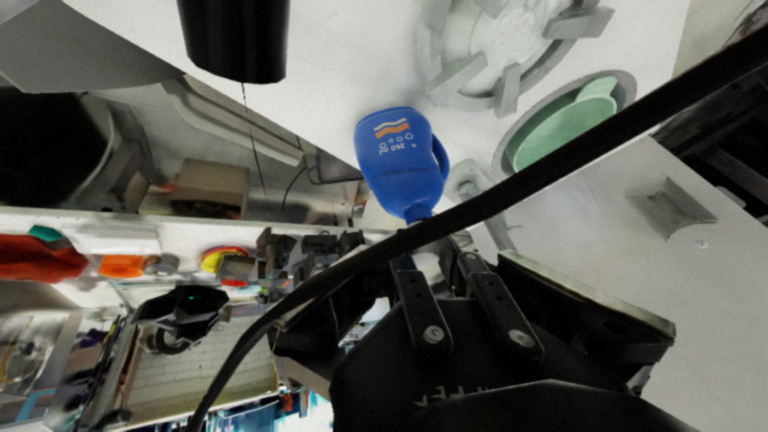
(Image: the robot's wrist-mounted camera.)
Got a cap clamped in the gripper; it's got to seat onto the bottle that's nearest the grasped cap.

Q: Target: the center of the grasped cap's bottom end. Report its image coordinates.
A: (422,231)
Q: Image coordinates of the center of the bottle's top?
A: (420,224)
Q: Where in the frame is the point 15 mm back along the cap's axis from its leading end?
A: (423,249)
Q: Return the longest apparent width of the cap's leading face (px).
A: 36
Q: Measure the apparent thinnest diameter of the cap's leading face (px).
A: 22
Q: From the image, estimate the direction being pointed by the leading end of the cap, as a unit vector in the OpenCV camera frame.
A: [0.03, -0.75, 0.66]
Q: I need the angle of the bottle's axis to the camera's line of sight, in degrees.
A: 62
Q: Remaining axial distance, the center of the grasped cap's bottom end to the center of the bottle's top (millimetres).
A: 4.3 mm
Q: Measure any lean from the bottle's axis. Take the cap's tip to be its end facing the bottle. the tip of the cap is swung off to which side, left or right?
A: right
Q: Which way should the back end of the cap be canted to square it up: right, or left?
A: It should be canted right.
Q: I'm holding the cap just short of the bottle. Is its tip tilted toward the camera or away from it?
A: Away from the camera.
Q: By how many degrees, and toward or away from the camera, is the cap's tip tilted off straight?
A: 11 degrees, away from the camera.
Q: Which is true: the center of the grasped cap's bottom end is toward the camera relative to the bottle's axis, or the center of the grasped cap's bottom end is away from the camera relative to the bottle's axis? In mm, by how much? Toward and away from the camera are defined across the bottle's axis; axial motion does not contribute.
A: 2.1 mm away
